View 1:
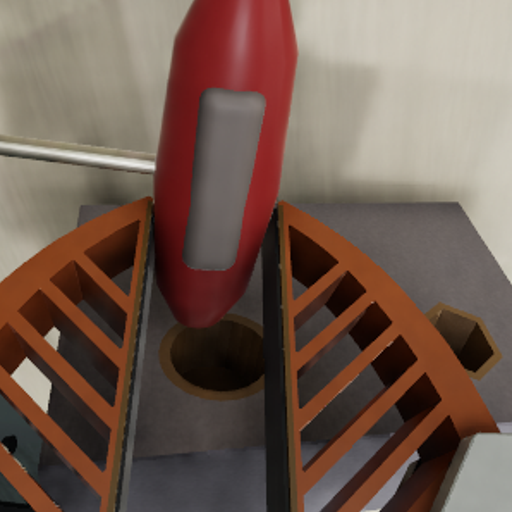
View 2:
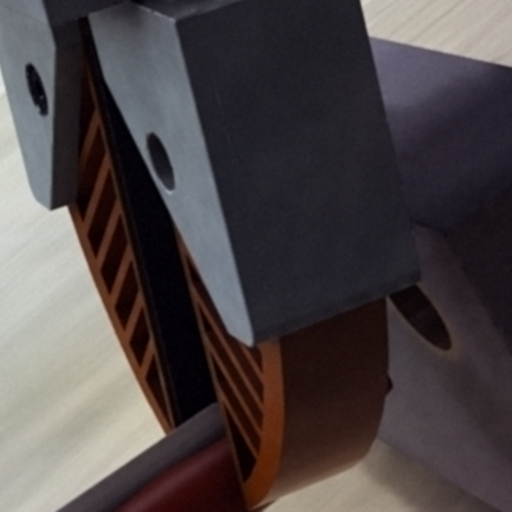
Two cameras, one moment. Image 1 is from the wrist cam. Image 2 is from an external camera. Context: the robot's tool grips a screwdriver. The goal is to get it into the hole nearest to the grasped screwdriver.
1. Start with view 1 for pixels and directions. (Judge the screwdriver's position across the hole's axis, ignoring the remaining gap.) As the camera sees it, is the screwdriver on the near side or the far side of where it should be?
the far side
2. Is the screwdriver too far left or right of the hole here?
left
